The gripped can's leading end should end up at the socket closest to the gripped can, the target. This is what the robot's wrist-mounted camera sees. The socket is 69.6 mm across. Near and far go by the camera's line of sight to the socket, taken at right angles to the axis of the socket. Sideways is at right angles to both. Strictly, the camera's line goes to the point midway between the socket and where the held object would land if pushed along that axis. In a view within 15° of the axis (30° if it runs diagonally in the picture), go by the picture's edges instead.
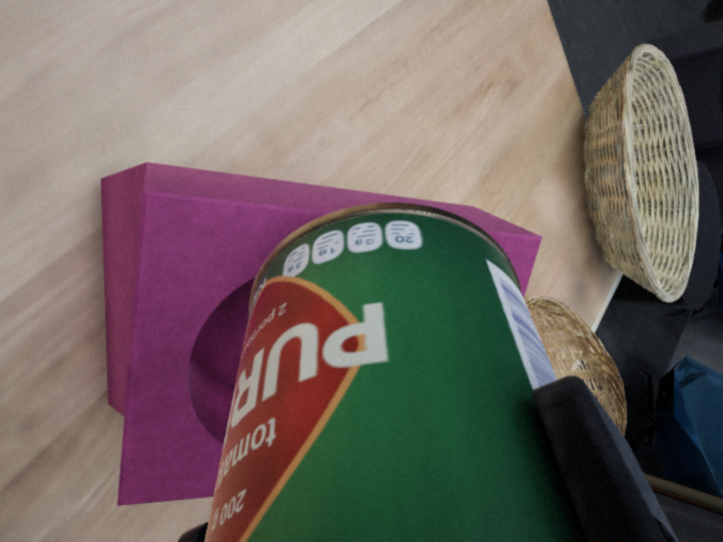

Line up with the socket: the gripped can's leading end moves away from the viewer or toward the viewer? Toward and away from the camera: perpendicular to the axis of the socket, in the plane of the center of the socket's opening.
Away
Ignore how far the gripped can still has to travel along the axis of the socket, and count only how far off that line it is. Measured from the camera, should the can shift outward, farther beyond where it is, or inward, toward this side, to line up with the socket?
Outward
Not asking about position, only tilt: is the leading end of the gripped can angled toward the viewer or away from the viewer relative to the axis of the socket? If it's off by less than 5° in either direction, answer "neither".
Toward
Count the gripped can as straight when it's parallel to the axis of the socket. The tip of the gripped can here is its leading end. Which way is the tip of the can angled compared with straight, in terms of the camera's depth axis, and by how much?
Toward the camera, 8°
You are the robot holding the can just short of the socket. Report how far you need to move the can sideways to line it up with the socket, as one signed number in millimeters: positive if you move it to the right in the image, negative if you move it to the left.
-26.4 mm
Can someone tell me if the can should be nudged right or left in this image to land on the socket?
It should be nudged left.
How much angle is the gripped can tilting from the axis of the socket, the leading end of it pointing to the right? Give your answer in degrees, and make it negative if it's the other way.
24
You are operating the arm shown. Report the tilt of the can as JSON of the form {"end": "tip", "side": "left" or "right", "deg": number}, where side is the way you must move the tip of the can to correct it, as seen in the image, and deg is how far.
{"end": "tip", "side": "left", "deg": 24}
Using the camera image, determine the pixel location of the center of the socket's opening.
[304, 366]
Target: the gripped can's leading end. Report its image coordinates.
[383, 314]
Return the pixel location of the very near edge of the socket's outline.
[244, 283]
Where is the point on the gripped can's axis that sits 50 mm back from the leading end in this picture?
[403, 517]
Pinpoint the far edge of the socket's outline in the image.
[353, 435]
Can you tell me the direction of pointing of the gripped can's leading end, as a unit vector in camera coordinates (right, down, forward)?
[-0.02, -0.61, 0.79]
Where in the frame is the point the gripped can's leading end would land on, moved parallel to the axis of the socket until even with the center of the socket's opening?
[346, 272]
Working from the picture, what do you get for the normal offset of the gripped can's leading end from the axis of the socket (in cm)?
3.29 cm
